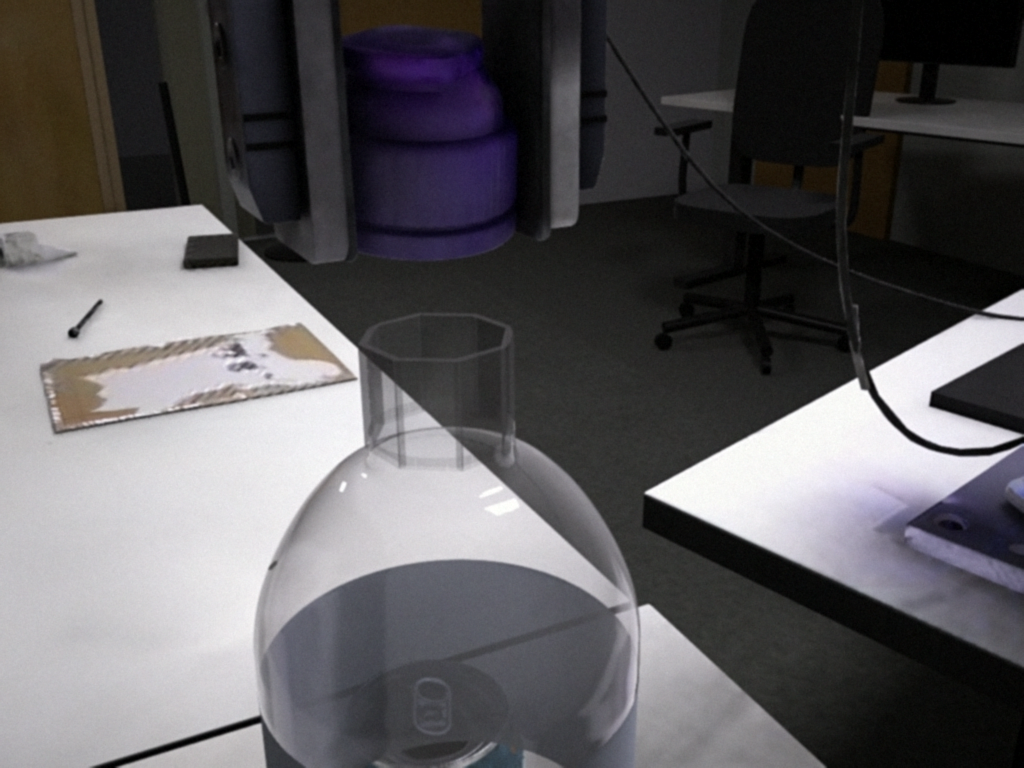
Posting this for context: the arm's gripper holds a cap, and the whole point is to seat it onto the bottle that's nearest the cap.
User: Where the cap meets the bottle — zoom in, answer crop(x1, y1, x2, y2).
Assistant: crop(130, 0, 660, 530)
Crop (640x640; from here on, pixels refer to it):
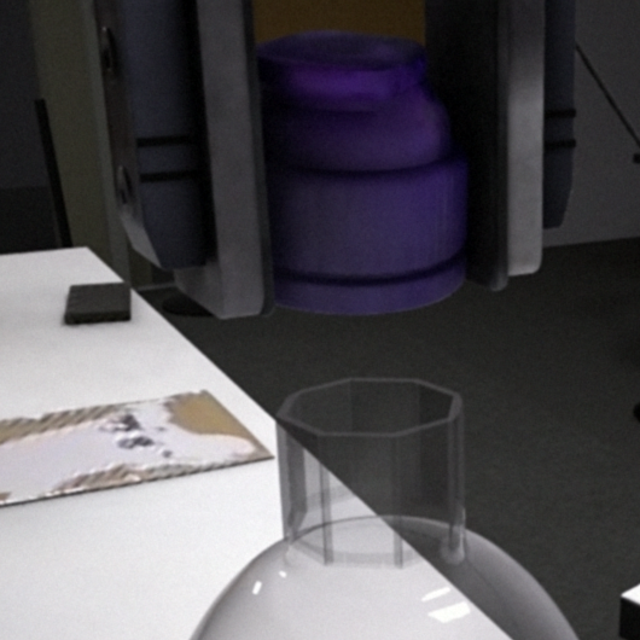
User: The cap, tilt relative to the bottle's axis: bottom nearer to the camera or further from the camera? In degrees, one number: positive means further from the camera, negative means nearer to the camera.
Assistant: 7.7
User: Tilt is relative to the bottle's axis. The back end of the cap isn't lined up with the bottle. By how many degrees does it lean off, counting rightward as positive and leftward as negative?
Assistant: +2.7°
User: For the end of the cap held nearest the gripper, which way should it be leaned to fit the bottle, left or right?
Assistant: left
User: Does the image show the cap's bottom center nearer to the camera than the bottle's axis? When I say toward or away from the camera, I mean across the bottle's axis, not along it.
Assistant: yes
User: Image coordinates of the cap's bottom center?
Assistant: (344, 269)
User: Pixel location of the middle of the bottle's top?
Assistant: (370, 404)
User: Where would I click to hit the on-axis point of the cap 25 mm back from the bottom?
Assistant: (346, 76)
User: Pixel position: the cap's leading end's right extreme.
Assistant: (466, 272)
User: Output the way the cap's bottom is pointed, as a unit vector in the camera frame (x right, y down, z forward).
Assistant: [-0.05, 0.87, 0.49]
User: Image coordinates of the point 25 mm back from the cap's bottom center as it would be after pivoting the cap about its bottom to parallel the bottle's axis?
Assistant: (336, 72)
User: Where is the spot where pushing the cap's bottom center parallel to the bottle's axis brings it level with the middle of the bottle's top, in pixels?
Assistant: (350, 408)
